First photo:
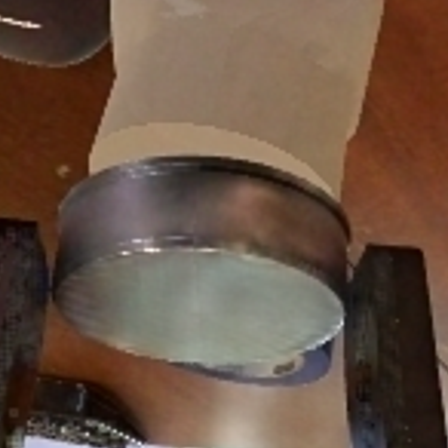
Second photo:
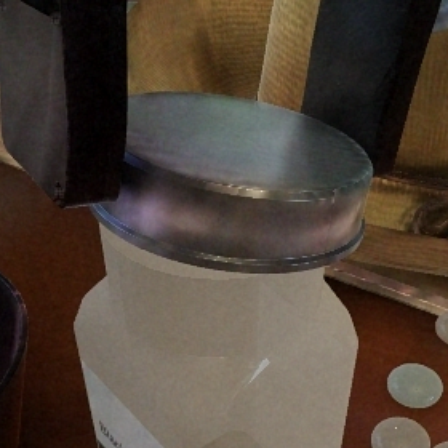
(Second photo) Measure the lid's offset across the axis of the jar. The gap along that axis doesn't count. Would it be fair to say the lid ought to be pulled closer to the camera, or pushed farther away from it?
pushed

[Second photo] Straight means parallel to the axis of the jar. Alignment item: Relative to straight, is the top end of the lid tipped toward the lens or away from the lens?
The top end is tipped 6° away from the lens.

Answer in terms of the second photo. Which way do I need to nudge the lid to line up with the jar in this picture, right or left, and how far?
Left, 2.4 mm

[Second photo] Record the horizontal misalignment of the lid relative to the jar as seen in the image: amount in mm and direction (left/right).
2.4 mm right

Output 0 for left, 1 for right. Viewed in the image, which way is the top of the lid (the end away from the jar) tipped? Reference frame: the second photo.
1

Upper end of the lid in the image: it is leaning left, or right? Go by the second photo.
right

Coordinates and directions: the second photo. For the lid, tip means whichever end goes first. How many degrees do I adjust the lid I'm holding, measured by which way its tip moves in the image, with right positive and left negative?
6°
